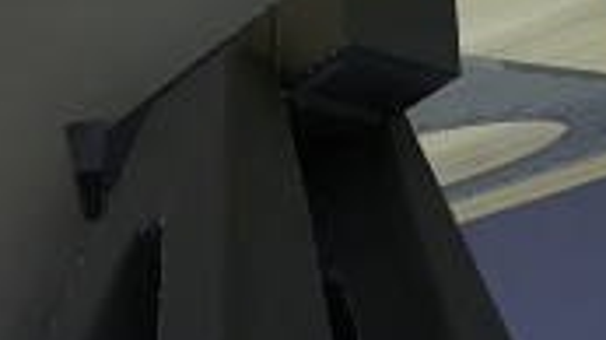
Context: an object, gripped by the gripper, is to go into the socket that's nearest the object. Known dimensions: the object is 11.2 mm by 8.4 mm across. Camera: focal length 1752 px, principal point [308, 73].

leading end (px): [154, 184]
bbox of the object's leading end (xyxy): [99, 130, 206, 237]
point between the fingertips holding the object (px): [276, 100]
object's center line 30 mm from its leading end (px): [339, 55]
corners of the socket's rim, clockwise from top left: [63, 124], [184, 107], [205, 202], [84, 222]
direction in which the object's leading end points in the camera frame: [-0.56, 0.39, 0.73]
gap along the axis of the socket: 4 mm
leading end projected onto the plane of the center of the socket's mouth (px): [139, 195]
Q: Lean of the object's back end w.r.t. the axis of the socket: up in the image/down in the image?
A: up
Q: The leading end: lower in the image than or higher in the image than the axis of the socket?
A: lower
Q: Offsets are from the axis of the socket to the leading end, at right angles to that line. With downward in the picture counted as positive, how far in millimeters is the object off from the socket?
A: +3 mm
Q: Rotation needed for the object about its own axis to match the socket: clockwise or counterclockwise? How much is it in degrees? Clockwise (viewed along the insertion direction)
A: counterclockwise, 17 degrees
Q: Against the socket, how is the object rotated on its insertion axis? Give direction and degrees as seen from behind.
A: Clockwise 17°
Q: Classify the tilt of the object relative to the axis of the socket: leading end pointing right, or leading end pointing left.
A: left
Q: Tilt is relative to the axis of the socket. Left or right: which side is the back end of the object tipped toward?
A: Right
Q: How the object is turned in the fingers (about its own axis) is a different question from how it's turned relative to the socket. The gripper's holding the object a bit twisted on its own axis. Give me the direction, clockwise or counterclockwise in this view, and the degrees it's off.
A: Counterclockwise, 6°
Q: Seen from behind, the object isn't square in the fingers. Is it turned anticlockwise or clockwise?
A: anticlockwise
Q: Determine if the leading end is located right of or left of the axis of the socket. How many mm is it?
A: right, 1 mm
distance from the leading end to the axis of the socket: 3 mm
